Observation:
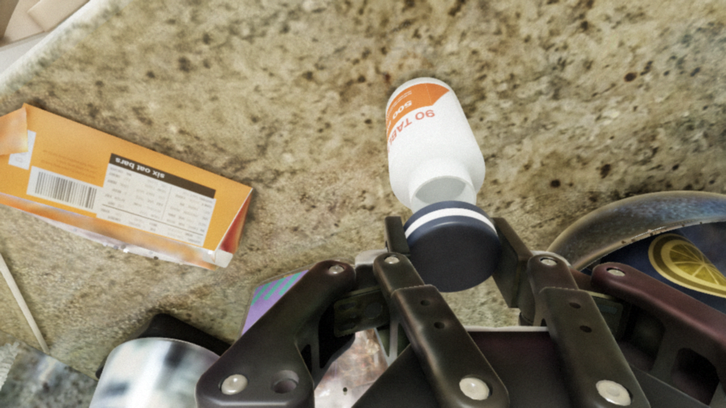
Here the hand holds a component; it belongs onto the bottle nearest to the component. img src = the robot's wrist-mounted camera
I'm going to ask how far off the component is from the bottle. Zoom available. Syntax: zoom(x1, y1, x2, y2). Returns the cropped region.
zoom(350, 140, 530, 320)
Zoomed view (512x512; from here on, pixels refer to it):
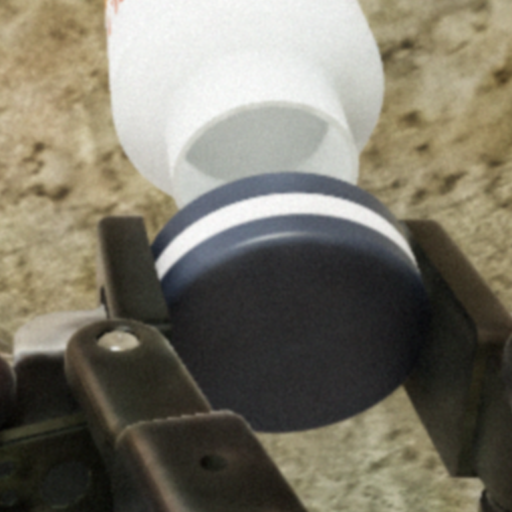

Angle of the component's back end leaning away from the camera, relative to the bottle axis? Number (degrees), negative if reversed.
-1
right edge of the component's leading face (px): (408, 247)
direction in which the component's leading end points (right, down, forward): [0.02, -0.60, 0.80]
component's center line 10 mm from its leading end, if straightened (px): (284, 323)
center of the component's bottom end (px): (273, 275)
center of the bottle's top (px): (264, 177)
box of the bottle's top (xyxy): [172, 101, 358, 246]

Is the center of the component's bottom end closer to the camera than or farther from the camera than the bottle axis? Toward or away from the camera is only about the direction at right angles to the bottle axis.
closer

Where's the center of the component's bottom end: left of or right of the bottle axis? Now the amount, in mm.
left, 2.1 mm

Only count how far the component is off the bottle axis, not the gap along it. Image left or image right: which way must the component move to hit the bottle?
Image right
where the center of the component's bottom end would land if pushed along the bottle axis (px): (249, 167)
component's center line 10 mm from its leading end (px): (284, 322)
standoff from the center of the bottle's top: 26.8 mm
